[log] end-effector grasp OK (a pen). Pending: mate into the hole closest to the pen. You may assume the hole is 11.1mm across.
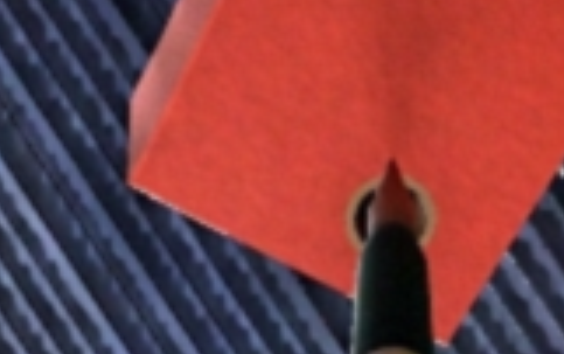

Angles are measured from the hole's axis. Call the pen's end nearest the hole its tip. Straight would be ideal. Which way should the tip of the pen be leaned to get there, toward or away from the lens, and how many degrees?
Away from the lens, 7°
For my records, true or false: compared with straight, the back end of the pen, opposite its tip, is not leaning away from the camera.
False
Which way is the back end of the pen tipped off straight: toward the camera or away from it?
The back end is tipped away from the camera.
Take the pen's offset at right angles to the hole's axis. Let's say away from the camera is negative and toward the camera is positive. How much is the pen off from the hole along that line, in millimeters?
+9 mm
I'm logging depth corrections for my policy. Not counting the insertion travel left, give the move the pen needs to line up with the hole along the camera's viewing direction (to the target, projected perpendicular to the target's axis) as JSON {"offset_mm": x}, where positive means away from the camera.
{"offset_mm": 9}
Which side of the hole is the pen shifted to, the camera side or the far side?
The camera side, 9 mm.
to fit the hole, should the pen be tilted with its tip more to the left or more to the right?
left
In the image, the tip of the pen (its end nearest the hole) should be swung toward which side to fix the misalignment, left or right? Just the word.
left
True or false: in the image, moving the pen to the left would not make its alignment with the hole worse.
True
